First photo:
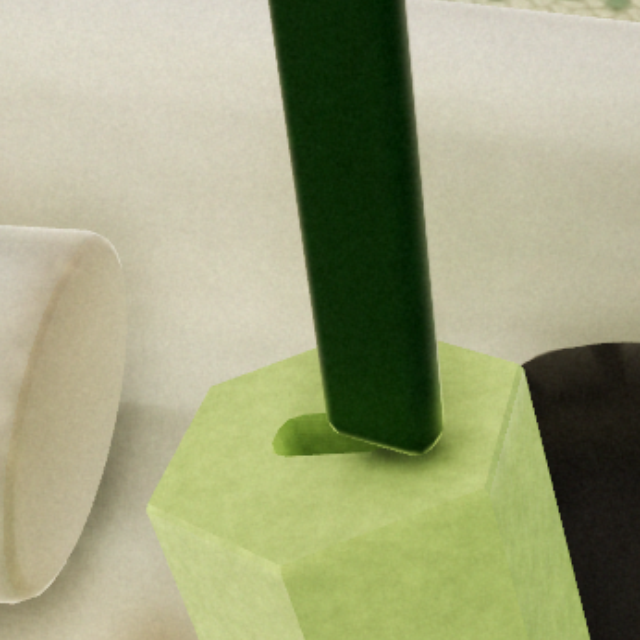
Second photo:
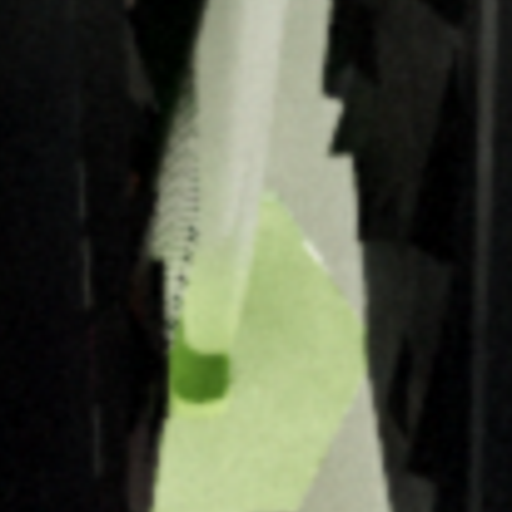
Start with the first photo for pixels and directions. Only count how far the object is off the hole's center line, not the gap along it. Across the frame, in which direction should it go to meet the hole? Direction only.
left
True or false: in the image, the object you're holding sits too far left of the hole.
False
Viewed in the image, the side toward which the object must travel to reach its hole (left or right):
Left
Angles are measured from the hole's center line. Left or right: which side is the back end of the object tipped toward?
Right
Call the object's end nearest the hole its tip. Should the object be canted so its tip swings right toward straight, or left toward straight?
Right
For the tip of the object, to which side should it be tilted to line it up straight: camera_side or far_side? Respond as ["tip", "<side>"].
["tip", "camera_side"]
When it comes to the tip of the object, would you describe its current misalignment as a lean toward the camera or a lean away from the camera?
Away
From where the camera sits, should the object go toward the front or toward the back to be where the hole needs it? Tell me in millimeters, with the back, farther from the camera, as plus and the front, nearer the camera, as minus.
+4 mm
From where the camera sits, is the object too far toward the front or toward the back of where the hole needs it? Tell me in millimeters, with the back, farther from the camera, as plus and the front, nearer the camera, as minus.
-4 mm
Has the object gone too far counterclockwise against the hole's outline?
No
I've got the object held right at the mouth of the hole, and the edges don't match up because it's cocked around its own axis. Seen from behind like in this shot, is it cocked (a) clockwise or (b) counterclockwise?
a
